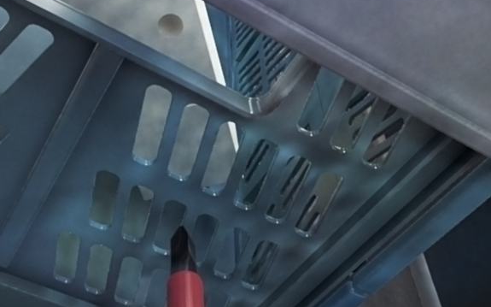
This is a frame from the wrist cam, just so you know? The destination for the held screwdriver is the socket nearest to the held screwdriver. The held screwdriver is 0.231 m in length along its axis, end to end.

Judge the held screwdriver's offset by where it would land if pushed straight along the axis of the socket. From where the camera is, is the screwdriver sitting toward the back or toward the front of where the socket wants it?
back
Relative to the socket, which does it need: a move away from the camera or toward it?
toward
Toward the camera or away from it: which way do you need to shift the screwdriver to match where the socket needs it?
Toward
